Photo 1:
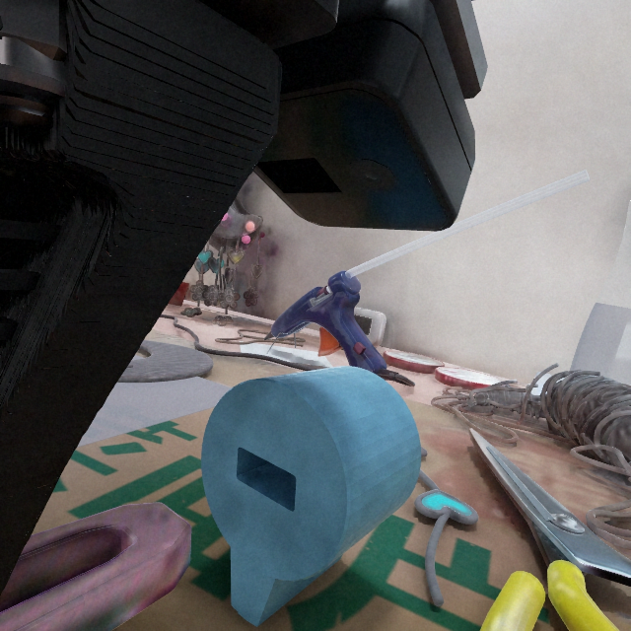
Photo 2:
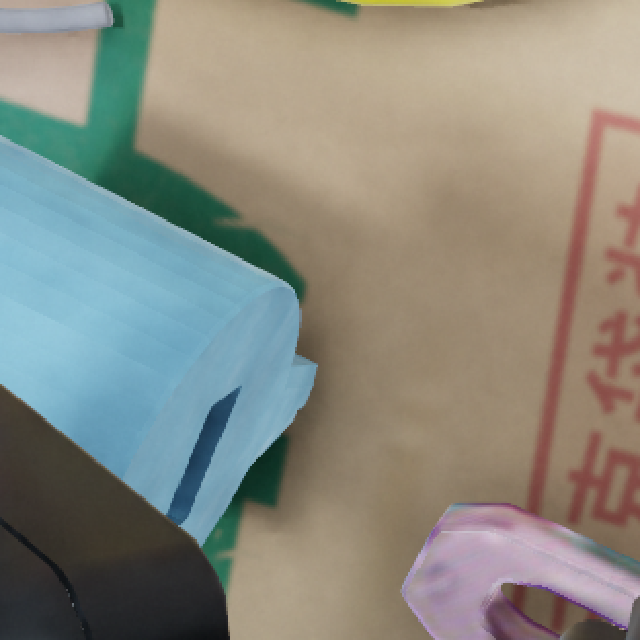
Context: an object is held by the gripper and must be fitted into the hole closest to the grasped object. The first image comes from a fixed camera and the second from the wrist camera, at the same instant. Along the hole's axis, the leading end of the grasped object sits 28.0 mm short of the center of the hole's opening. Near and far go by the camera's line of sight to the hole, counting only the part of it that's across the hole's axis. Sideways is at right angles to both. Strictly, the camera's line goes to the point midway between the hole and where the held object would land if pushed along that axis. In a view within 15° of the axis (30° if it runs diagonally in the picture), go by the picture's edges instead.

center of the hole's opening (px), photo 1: [264, 477]
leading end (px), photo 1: [176, 531]
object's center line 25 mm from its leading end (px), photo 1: [28, 599]
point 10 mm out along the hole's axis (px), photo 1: [235, 490]
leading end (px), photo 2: [424, 546]
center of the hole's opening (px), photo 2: [198, 465]
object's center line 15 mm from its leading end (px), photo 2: [535, 603]
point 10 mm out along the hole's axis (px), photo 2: [275, 503]
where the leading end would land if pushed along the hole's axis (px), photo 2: [210, 440]
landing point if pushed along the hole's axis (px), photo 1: [273, 486]

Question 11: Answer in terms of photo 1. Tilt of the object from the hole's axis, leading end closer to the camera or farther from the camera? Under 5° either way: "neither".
neither

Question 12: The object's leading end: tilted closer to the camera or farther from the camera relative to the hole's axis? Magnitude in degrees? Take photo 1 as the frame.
closer, 2°

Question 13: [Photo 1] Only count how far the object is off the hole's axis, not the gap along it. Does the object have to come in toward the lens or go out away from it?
out
